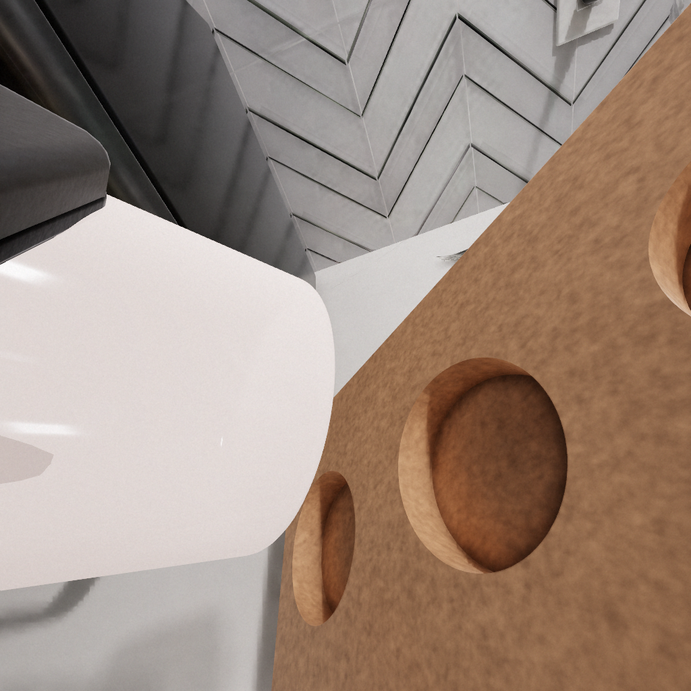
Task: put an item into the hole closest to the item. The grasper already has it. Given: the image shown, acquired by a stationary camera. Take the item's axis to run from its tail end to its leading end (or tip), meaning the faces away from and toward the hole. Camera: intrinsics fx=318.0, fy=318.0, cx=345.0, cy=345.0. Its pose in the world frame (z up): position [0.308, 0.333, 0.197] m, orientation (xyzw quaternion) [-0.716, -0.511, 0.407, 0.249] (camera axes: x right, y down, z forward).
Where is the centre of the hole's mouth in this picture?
[461, 451]
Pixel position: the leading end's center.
[274, 404]
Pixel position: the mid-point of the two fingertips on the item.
[54, 413]
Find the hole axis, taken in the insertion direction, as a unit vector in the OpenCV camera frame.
[0.86, 0.36, 0.38]
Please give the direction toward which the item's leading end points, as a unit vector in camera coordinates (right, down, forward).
[0.82, 0.24, 0.51]
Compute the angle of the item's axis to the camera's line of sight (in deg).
69 degrees
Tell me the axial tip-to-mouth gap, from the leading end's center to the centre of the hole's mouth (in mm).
45.7 mm
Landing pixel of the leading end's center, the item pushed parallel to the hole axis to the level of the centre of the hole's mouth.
[460, 461]
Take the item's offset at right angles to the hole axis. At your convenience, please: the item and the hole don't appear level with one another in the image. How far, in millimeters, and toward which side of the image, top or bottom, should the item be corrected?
Toward the top, 2.2 mm
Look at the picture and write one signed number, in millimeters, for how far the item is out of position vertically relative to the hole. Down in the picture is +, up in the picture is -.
+2.2 mm
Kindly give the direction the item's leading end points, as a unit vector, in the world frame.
[-0.18, 0.65, -0.74]
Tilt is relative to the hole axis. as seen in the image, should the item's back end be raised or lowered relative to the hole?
it should be raised.
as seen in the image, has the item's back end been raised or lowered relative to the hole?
it's been lowered.
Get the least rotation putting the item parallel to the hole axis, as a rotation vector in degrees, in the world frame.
[-1, -8, -7]
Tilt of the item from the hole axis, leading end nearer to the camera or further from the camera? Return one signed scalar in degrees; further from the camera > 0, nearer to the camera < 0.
7
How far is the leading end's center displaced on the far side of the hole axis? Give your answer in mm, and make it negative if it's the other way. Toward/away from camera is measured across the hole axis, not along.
-0.5
